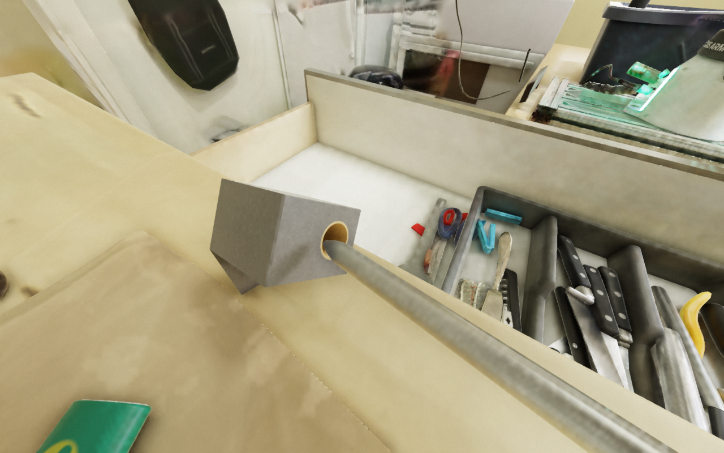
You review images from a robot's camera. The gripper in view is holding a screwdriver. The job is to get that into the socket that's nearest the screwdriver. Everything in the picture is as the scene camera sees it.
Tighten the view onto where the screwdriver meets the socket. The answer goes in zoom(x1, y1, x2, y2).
zoom(270, 150, 430, 310)
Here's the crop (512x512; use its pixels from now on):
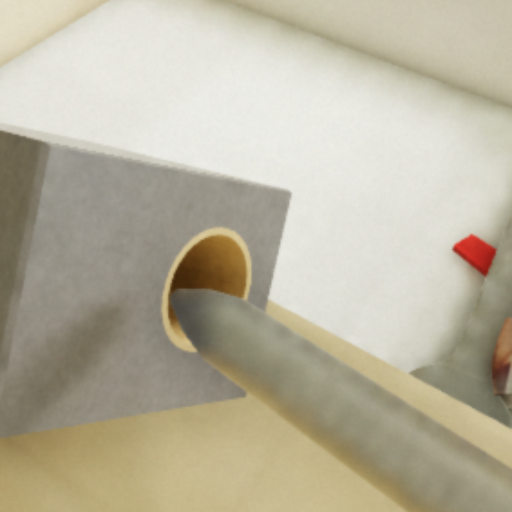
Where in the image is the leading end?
(176, 296)
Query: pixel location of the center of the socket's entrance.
(209, 290)
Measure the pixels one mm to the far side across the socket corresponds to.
6.0
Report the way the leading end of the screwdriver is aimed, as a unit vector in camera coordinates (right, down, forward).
[-0.68, -0.35, 0.65]
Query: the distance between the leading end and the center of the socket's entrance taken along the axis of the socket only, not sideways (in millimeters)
4.7
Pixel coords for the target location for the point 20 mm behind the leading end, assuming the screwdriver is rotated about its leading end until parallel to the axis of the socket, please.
(355, 366)
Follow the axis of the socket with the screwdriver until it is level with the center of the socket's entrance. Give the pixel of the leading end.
(142, 283)
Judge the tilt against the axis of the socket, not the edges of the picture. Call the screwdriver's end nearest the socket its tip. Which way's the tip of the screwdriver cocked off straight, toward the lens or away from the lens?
Away
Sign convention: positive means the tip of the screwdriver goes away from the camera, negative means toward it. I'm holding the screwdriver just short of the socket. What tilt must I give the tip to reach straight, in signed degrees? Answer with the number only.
-4.6
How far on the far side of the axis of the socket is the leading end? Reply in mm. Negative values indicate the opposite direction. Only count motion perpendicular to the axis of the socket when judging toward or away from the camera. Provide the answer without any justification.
-9.7
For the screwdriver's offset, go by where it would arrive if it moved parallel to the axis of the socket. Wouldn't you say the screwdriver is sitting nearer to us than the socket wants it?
Yes
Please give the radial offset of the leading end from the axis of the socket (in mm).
9.8
